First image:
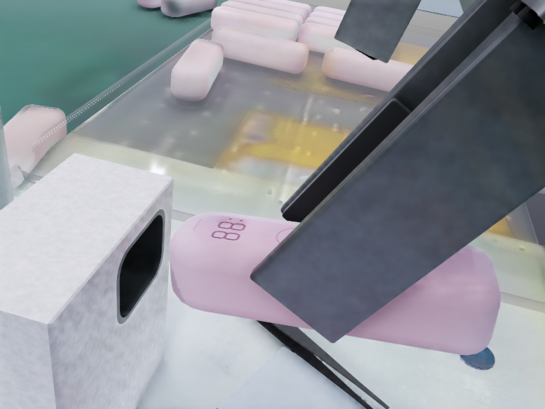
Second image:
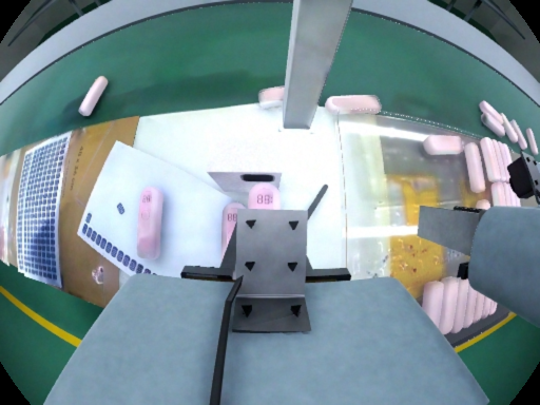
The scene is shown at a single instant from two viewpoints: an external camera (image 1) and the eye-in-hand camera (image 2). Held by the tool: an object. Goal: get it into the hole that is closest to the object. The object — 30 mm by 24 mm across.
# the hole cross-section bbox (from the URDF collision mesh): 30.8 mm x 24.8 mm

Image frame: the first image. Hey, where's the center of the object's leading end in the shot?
(174, 254)

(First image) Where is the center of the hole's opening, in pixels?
(142, 264)

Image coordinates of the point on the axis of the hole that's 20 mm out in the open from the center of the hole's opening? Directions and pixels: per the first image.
(203, 281)

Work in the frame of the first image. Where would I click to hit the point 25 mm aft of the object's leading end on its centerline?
(250, 265)

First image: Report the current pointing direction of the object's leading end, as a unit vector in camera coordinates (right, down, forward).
[-0.97, -0.12, 0.19]

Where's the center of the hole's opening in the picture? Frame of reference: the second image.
(257, 178)

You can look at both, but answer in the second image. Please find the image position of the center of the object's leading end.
(264, 185)

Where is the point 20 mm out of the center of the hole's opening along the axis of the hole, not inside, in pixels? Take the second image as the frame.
(257, 197)

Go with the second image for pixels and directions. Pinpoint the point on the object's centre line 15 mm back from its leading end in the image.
(264, 199)

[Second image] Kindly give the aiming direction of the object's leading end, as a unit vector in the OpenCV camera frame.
[0.02, -0.95, 0.30]

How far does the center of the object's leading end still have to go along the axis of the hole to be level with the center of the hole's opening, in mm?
7.8 mm

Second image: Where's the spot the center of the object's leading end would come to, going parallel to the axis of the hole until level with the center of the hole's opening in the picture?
(264, 178)

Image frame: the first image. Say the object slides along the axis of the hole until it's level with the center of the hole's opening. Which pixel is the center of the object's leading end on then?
(152, 248)

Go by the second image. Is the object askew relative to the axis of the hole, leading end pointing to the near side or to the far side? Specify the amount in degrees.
7.7 deg to the far side

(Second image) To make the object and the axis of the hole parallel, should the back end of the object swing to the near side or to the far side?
Far side

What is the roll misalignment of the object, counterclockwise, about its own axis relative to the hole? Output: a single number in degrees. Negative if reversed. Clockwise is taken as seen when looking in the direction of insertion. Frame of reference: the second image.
-4.8

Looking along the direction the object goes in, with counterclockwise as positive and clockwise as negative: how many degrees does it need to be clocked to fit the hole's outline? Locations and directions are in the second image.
4.8°

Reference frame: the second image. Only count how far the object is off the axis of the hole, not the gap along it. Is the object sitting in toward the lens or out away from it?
in

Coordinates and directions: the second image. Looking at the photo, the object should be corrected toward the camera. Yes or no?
No
